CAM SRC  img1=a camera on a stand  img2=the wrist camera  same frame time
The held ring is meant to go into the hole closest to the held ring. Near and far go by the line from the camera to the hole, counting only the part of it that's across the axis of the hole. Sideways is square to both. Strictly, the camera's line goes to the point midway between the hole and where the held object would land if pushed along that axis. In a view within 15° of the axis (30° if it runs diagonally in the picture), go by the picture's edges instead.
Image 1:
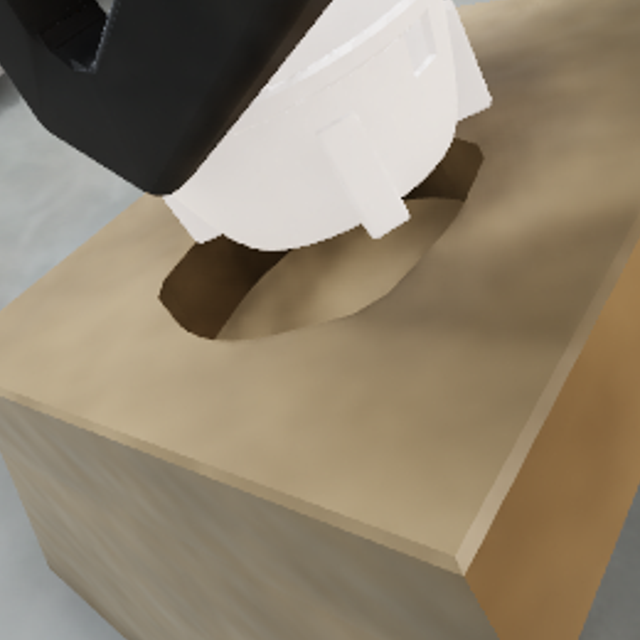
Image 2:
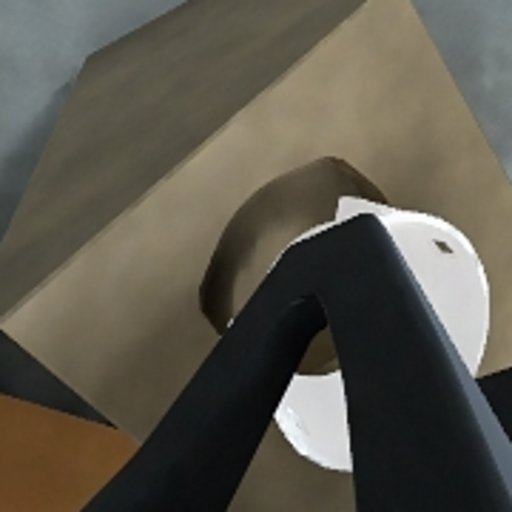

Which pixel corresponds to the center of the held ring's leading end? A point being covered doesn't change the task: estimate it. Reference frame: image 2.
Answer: (330, 303)
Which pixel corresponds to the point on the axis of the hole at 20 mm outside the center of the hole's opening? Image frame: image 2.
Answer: (377, 316)
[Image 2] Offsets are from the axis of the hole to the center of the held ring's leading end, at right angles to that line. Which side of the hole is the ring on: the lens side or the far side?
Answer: the far side
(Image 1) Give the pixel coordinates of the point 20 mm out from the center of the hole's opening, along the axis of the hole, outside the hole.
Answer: (235, 63)
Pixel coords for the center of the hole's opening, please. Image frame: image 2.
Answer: (311, 270)
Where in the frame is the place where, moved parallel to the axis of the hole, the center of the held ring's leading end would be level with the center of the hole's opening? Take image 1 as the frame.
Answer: (356, 192)
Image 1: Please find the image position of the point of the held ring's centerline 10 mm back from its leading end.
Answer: (301, 93)
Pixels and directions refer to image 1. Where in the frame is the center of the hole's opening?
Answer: (320, 220)
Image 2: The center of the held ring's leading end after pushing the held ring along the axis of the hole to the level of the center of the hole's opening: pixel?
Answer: (320, 296)
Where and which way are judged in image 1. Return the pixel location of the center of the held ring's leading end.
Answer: (343, 168)
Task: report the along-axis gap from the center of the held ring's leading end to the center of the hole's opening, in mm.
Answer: 3.3 mm
